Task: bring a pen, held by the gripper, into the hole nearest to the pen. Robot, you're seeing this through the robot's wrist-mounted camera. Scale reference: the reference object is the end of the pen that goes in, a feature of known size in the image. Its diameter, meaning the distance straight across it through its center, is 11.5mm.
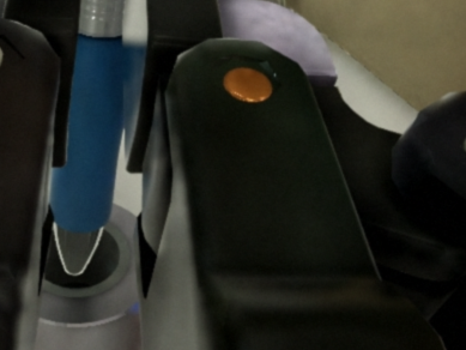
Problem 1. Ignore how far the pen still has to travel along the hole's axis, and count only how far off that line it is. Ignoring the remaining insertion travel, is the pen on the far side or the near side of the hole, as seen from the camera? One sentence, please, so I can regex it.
It is on the near side.
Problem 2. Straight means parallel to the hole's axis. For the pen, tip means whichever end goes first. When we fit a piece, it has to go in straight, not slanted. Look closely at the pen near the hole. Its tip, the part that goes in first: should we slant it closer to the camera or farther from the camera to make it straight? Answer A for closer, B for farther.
A
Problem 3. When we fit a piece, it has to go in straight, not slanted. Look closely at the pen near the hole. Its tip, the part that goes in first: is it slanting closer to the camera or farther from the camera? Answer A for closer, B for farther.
B
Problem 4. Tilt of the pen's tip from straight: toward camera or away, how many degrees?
Away, 2°
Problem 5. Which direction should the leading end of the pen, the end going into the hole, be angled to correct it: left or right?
right
